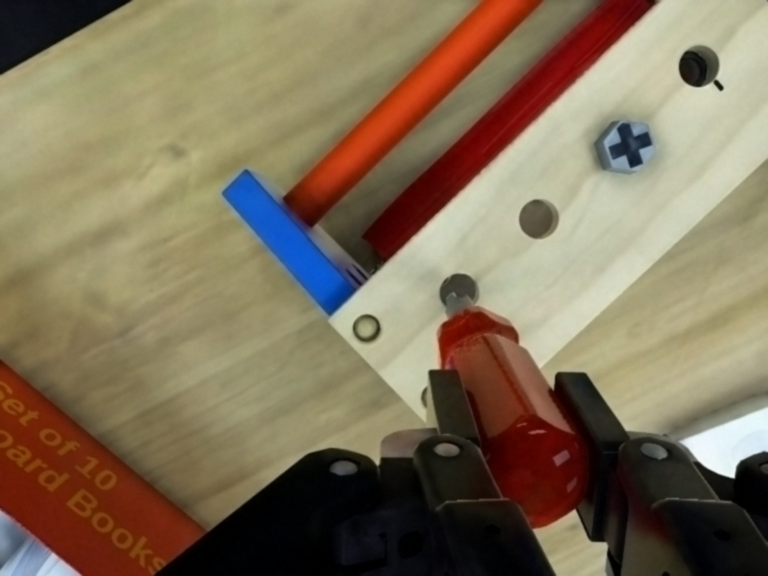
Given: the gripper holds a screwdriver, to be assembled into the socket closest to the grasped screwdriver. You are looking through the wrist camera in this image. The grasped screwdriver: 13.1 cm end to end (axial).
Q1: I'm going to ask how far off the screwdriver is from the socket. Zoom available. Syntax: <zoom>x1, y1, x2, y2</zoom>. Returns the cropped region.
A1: <zoom>400, 230, 510, 340</zoom>
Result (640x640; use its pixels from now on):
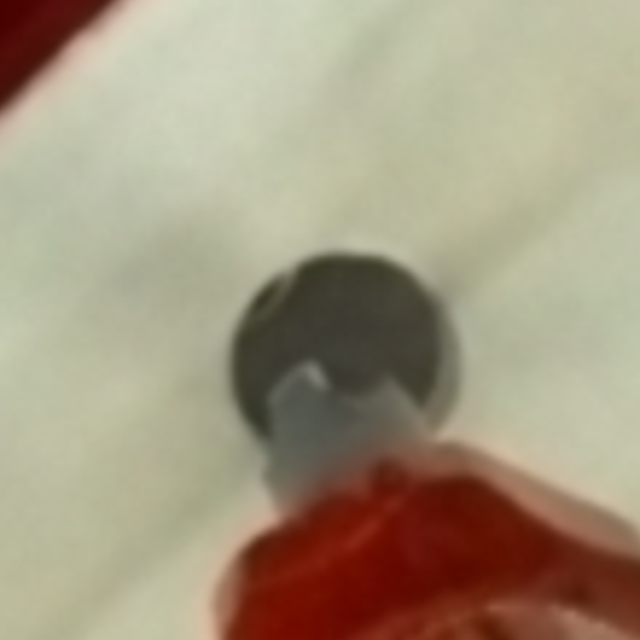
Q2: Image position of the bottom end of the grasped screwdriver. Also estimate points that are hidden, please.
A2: [317, 391]
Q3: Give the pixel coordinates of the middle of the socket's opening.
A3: [346, 366]
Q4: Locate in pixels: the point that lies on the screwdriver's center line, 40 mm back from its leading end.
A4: [403, 592]
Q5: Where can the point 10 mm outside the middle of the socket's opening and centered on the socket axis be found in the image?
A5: [363, 385]
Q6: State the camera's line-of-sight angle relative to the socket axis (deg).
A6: 9°
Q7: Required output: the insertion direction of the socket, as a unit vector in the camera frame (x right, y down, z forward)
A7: [0.00, -0.11, 0.99]
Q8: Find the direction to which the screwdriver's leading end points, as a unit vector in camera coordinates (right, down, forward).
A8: [-0.02, -0.26, 0.96]
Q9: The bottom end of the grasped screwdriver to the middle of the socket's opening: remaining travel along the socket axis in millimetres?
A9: Can't tell exactly when looking along the axis: probably 0 to 7 mm. A look from the side would settle it.
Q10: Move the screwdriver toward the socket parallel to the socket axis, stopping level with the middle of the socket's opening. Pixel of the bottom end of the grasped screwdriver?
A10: [312, 386]
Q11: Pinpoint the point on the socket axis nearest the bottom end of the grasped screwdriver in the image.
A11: [351, 372]
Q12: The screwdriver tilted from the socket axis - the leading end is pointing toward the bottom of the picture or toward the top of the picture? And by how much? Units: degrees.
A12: up, 9°
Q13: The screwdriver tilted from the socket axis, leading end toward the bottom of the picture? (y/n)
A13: no
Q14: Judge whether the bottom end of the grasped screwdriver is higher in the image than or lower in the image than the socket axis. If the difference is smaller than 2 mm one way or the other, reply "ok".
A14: ok
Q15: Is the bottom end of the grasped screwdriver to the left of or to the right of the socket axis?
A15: left
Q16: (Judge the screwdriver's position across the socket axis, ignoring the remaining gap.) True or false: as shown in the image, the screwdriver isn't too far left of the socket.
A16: False
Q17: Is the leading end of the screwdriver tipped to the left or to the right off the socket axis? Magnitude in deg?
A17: left, 1°
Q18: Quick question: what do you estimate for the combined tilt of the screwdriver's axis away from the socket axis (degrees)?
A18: 9°
